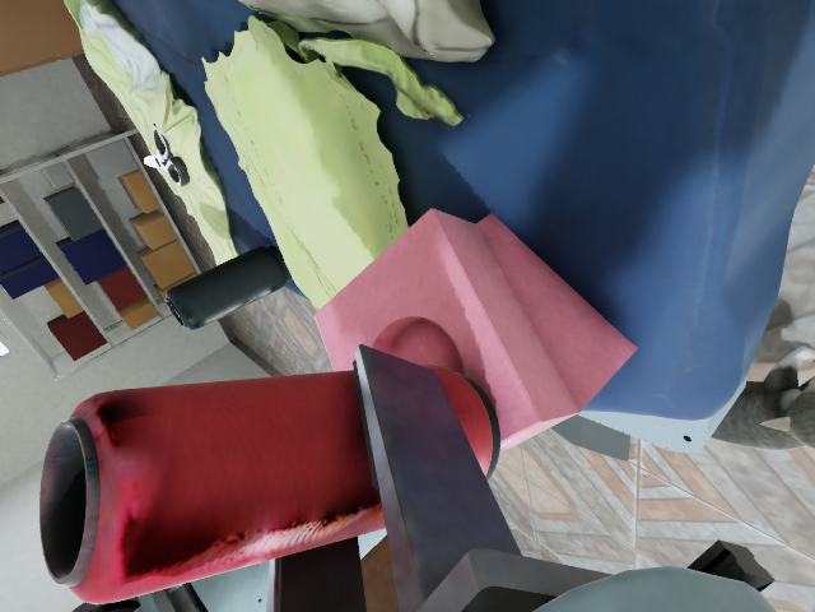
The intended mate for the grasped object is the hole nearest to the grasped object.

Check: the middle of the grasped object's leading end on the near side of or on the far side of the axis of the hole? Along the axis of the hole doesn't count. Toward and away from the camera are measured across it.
Near side
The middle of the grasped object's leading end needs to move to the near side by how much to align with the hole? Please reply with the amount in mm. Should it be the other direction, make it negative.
-17.7
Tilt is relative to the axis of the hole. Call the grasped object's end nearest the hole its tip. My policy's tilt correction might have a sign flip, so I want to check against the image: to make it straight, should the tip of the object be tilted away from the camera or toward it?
The tip should be tilted away from the camera.
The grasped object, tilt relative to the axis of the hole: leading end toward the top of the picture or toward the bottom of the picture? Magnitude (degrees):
1° down
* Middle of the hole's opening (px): (411, 379)
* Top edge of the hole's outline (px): (403, 317)
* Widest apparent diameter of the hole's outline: 128 px
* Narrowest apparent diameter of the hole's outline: 98 px
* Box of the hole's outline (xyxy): [365, 316, 464, 444]
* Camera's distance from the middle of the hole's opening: 23.0 cm
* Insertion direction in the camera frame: [0.63, 0.07, 0.77]
